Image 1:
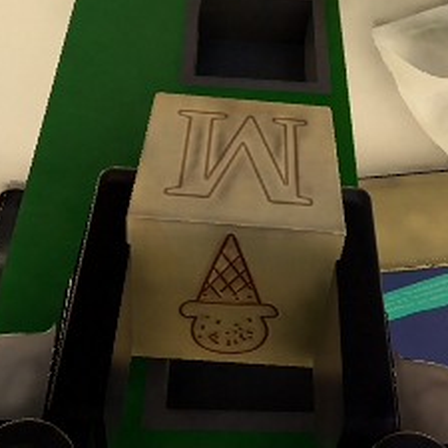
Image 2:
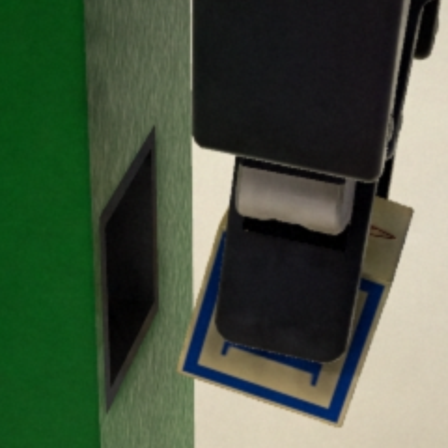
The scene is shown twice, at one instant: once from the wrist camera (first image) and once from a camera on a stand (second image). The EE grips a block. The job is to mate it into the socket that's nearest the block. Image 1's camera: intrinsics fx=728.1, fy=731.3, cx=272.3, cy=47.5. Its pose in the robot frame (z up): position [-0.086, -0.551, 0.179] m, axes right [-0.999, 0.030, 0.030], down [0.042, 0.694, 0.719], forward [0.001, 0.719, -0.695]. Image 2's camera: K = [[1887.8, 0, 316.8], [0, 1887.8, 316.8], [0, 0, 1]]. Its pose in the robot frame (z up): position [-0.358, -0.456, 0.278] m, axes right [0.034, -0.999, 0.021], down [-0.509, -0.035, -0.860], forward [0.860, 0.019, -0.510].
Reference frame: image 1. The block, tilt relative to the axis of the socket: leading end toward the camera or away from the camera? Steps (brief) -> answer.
If it were straight, the block would be seen about 26° from end-on
It's seen about 41° from end-on
Its back end leans 41 - 26 = 15° away from the camera, so its leading end points toward the camera
So: Toward
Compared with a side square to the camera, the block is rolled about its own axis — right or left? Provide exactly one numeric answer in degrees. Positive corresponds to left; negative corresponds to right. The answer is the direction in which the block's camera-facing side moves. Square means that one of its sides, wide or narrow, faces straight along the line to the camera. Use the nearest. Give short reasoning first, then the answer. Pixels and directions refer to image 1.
Across its leading end, its midline runs from (139, 281) to (312, 293)
Square to the camera, that would run from (140, 278) to (312, 295)
So it's rolled about 2° right
So: -2
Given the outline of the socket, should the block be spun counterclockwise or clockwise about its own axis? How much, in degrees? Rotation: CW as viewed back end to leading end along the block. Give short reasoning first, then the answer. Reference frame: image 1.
Across its leading end, its midline runs from (139, 281) to (312, 293)
Matched to the socket, that would run from (139, 283) to (312, 291)
So it's rolled about 2° clockwise
So: Counterclockwise, 2°
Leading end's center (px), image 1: (226, 287)
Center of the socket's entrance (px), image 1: (253, 323)
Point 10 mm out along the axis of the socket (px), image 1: (257, 299)
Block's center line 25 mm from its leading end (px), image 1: (238, 176)
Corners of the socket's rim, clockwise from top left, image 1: (176, 246), (329, 252), (340, 413), (161, 408)
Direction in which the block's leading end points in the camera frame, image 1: [-0.11, 0.85, 0.52]
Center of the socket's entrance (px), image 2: (131, 266)
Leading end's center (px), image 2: (215, 261)
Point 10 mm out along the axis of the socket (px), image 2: (189, 272)
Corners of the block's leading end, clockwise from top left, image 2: (255, 153), (212, 294), (174, 373), (218, 223)
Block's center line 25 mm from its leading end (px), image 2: (354, 308)
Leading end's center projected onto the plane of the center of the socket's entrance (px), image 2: (139, 253)
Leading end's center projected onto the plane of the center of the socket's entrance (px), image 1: (222, 320)
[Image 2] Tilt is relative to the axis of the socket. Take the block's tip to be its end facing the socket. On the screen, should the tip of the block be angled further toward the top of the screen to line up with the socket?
No
